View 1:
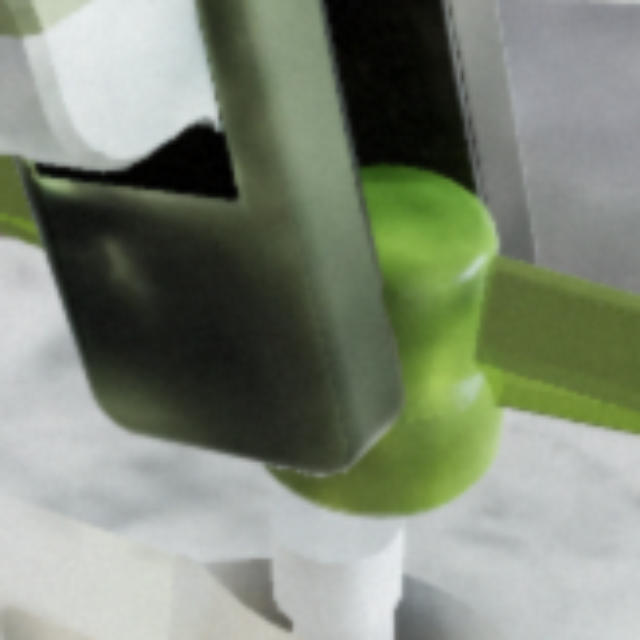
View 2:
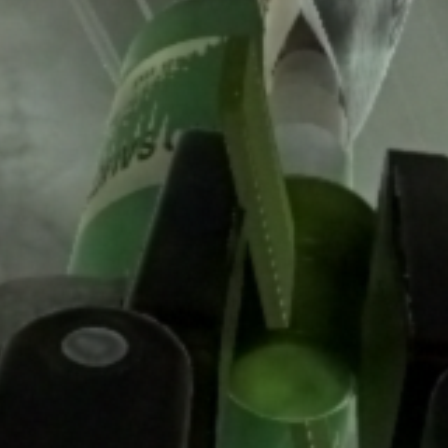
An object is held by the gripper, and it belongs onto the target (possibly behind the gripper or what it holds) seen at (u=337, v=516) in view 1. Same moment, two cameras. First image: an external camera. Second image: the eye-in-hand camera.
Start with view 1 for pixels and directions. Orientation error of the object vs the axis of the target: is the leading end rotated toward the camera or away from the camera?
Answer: Away

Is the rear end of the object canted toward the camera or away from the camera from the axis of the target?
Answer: Toward

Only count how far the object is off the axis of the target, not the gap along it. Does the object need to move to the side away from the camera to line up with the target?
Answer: Yes

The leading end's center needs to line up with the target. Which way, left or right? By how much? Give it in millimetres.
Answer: Left, 2.3 mm

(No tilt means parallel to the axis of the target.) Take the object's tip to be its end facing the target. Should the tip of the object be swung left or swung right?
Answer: It should be swung right.

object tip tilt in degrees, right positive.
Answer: -4
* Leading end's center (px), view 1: [369, 445]
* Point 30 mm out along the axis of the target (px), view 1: [334, 178]
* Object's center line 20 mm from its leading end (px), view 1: [395, 225]
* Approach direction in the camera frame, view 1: [-0.02, 0.74, 0.67]
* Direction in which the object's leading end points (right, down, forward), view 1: [-0.09, 0.70, 0.71]
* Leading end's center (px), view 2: [298, 226]
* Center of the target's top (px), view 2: [298, 161]
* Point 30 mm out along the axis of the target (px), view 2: [286, 363]
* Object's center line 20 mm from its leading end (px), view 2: [287, 379]
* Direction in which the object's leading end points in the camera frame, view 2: [0.07, -0.71, 0.70]
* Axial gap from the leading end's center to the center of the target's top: 7.9 mm
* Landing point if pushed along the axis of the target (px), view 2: [301, 179]
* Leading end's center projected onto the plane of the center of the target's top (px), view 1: [368, 525]
